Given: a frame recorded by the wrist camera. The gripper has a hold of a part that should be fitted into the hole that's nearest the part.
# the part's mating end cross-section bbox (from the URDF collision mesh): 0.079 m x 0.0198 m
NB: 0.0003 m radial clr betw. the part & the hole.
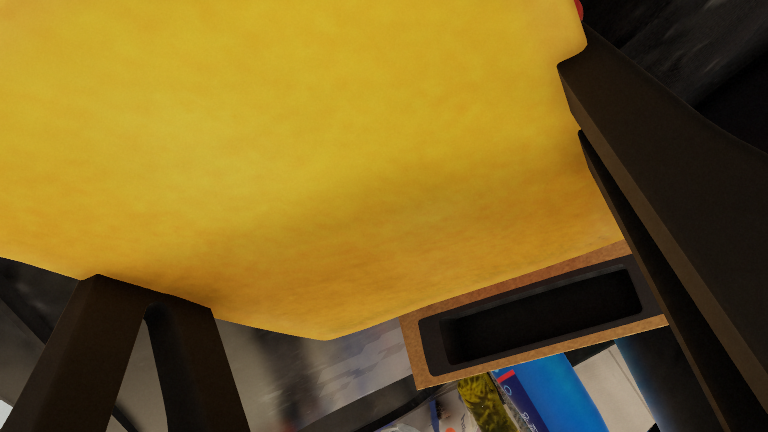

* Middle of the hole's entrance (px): [532, 316]
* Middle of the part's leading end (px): [458, 257]
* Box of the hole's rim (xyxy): [436, 261, 644, 366]
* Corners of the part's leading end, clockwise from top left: [319, 272], [608, 157], [643, 236], [328, 343]
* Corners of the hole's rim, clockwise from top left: [436, 319], [624, 261], [644, 313], [449, 366]
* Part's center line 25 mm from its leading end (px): [412, 223]
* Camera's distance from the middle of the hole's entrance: 23.3 cm
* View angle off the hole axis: 11 degrees
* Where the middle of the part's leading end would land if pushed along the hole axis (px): [542, 284]
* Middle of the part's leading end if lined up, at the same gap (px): [439, 312]
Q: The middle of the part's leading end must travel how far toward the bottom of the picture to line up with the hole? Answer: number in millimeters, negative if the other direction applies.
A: 12.8
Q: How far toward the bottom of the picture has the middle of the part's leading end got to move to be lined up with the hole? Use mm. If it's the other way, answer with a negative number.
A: 12.8
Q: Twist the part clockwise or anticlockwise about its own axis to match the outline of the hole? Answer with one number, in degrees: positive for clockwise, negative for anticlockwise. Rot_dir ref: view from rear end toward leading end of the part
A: 1
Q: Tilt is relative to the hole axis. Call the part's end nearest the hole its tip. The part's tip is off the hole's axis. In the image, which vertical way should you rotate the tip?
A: Up
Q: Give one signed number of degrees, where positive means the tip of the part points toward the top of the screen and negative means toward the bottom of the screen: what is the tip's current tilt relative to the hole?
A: -9
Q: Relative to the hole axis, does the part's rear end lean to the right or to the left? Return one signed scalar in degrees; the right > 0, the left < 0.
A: -3
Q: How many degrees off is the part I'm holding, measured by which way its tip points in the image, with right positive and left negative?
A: 3°
